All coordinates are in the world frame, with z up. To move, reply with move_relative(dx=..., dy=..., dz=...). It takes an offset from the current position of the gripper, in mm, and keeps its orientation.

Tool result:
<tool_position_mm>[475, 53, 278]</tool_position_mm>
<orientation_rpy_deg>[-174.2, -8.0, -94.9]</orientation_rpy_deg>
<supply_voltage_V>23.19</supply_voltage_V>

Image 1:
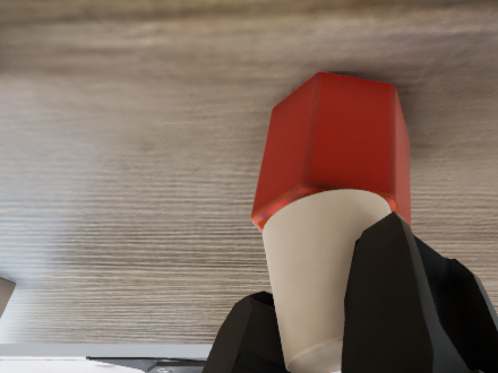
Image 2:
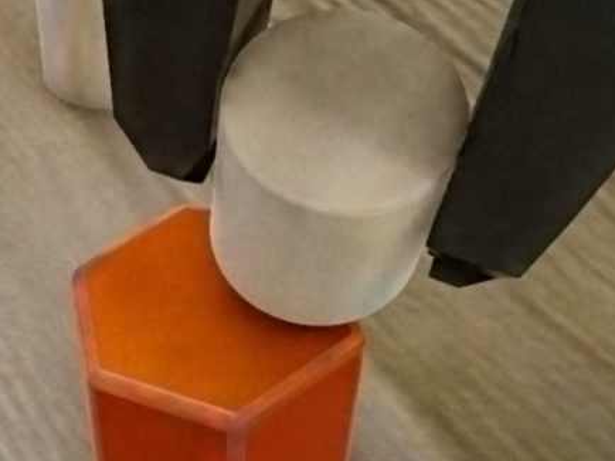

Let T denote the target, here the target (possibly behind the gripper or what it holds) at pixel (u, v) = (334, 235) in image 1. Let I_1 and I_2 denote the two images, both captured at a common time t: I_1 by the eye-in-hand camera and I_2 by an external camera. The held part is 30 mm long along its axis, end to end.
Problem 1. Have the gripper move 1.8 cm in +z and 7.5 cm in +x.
move_relative(dx=75, dy=0, dz=18)
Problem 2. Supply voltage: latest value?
23.19 V
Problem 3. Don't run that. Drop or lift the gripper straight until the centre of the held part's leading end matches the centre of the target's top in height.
move_relative(dx=0, dy=0, dz=-7)
